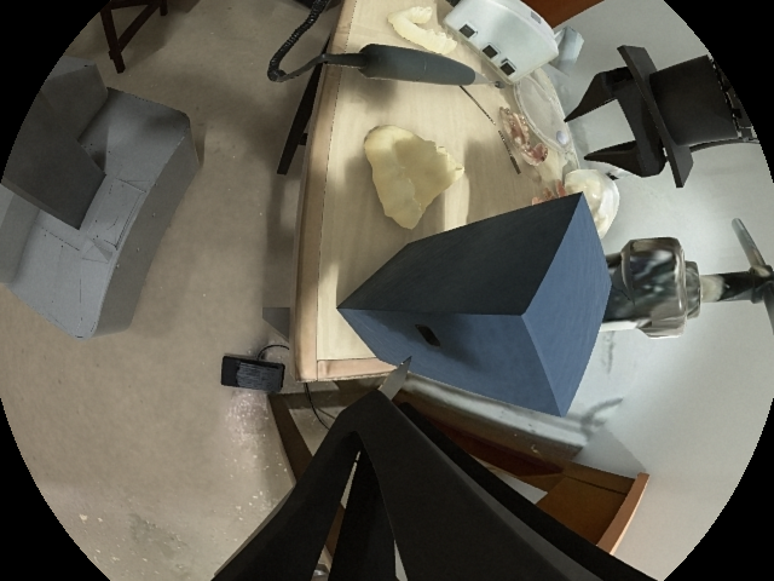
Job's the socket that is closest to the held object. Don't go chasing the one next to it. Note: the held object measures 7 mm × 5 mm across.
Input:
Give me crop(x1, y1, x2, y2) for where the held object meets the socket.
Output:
crop(340, 320, 470, 450)
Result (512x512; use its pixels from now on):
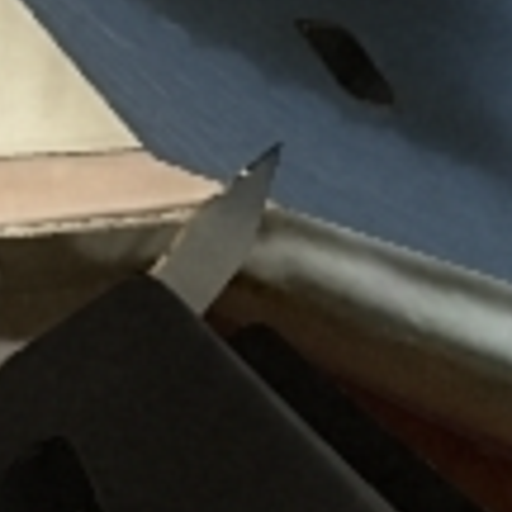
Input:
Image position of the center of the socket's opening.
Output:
x=348, y=66
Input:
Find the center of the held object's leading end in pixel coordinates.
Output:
x=280, y=144
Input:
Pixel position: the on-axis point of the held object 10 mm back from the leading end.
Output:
x=207, y=246
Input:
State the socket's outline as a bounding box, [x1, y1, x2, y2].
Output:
[297, 25, 400, 107]
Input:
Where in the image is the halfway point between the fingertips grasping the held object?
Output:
x=139, y=355
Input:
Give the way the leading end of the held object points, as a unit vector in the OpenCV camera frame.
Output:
[0.57, -0.68, 0.45]
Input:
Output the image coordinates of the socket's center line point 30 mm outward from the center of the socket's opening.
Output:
x=73, y=367
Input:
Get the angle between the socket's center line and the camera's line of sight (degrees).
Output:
67
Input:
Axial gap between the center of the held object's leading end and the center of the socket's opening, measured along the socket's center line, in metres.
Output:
0.0064 m
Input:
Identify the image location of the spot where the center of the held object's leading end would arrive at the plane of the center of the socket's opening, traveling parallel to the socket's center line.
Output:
x=330, y=87
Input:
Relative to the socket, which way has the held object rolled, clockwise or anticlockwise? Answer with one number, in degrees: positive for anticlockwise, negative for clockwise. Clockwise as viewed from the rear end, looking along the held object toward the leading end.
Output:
-2
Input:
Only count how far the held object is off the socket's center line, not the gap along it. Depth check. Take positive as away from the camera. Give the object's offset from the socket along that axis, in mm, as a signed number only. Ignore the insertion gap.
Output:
+5.8
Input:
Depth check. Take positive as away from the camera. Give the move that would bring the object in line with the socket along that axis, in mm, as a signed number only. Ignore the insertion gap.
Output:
-5.8
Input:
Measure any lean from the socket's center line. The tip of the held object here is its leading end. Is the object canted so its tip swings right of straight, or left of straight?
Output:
Left
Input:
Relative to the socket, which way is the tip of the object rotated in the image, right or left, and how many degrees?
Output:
Left, 6 degrees
